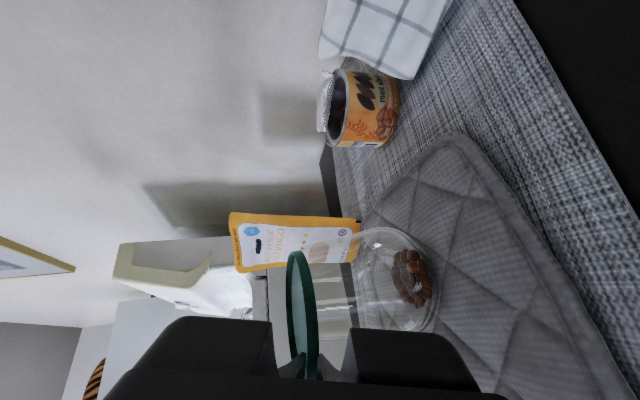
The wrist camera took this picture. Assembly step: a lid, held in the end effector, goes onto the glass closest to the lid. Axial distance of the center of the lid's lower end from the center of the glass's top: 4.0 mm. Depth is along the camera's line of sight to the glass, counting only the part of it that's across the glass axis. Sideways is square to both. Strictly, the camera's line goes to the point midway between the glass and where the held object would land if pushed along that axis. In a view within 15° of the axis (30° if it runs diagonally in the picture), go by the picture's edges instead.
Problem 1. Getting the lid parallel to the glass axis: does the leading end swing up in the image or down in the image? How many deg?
1 deg up
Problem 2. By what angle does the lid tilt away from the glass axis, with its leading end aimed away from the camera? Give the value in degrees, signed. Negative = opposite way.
1
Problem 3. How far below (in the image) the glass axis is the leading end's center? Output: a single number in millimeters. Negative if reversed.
14.7
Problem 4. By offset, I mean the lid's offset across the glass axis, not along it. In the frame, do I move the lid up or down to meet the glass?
up
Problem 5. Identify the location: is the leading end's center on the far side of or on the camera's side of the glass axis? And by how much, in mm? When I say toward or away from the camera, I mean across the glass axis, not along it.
Hard to tell from this view: probably between 11.0 mm to the camera's side and 7.0 mm to the far side. A closer look or another angle would help.
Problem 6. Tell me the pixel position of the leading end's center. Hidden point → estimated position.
(302, 312)
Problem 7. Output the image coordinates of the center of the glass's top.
(304, 290)
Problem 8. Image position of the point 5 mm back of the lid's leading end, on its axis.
(295, 313)
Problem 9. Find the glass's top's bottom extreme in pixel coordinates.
(309, 342)
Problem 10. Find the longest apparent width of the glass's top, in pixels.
96
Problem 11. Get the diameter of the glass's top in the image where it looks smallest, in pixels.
16
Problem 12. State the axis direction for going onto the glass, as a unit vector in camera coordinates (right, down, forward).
[0.96, -0.03, 0.27]
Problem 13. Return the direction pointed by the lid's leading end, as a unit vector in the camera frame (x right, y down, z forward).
[0.96, -0.01, 0.27]
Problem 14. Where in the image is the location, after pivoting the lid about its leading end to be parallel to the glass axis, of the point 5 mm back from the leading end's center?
(295, 313)
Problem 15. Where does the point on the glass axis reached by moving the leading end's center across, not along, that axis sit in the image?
(299, 291)
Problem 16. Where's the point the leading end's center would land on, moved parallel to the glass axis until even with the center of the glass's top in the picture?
(307, 311)
